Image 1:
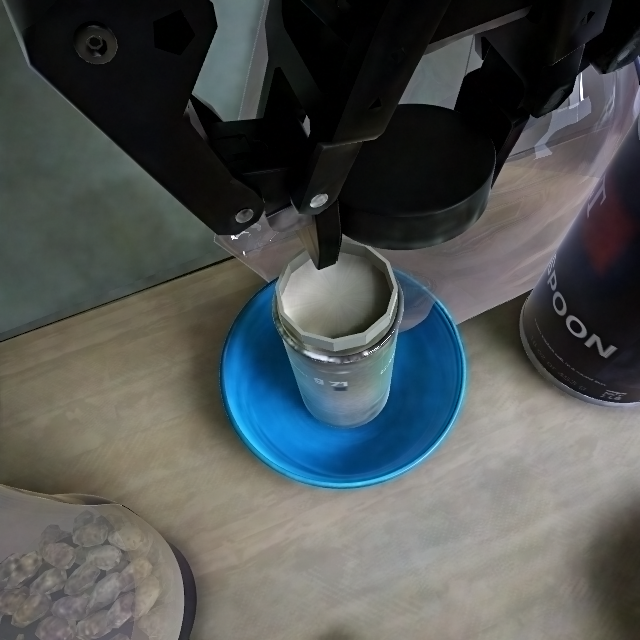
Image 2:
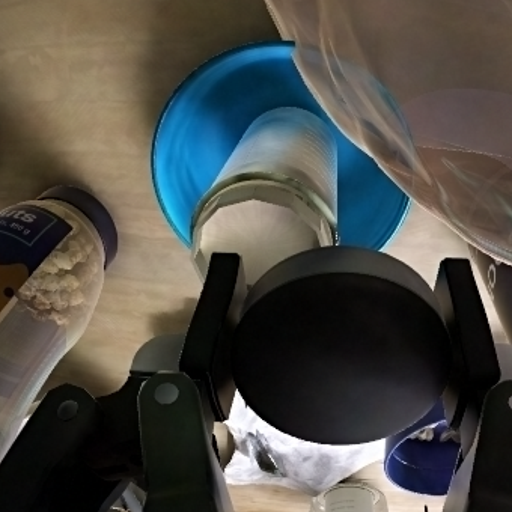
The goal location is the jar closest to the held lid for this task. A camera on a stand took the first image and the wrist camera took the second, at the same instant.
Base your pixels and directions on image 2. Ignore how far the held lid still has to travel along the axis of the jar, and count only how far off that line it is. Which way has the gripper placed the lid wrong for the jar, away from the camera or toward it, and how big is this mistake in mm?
Toward the camera, 4.0 mm.

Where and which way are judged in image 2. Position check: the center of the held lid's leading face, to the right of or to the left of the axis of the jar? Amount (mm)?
24.9 mm right

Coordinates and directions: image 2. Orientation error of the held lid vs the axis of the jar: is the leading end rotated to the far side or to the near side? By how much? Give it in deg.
6.7 degrees to the far side

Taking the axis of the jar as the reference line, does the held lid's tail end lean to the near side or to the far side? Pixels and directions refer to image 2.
near side
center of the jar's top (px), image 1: (335, 286)
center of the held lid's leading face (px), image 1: (403, 188)
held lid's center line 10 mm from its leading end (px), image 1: (403, 161)
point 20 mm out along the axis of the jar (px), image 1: (332, 254)
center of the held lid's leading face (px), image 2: (341, 339)
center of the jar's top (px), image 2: (258, 260)
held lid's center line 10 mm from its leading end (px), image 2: (341, 365)
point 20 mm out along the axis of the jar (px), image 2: (247, 299)
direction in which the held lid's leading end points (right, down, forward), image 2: [0.01, -0.43, 0.91]
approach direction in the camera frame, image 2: [0.02, -0.53, 0.85]
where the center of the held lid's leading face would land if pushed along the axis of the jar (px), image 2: (340, 260)
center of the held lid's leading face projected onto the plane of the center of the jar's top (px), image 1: (396, 257)

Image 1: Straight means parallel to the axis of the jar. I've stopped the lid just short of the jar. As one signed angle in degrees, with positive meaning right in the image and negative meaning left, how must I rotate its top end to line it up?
3.4°
